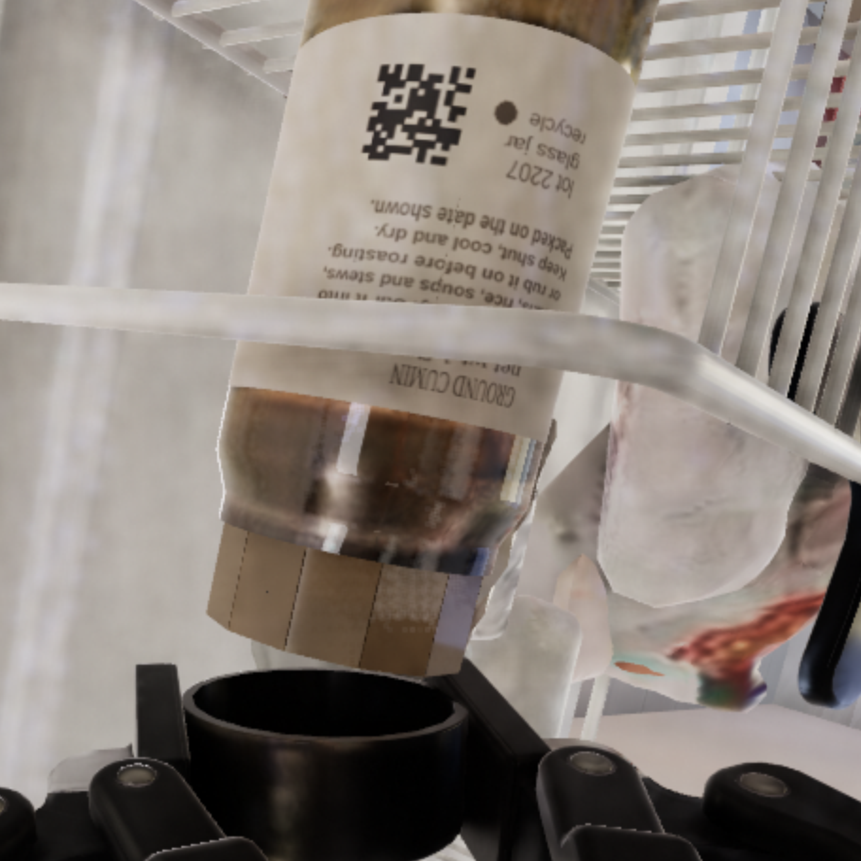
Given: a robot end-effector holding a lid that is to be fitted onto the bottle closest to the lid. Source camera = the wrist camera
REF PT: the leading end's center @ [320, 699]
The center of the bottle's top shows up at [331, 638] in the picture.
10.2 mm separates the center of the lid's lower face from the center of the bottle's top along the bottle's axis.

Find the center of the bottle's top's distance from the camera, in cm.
15.2 cm

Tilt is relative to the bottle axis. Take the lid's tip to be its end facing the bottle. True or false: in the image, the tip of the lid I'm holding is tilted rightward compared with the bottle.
False

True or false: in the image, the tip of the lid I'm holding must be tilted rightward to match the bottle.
True

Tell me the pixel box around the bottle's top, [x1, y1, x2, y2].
[208, 606, 459, 676]

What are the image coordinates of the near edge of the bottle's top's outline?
[326, 662]

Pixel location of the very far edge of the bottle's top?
[335, 619]

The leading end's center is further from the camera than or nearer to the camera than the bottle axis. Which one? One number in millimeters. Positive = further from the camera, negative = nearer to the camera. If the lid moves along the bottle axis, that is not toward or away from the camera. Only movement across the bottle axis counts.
2.6

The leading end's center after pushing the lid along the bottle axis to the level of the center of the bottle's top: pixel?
[334, 635]

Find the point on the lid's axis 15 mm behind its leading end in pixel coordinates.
[319, 791]

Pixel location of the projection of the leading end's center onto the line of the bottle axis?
[317, 702]
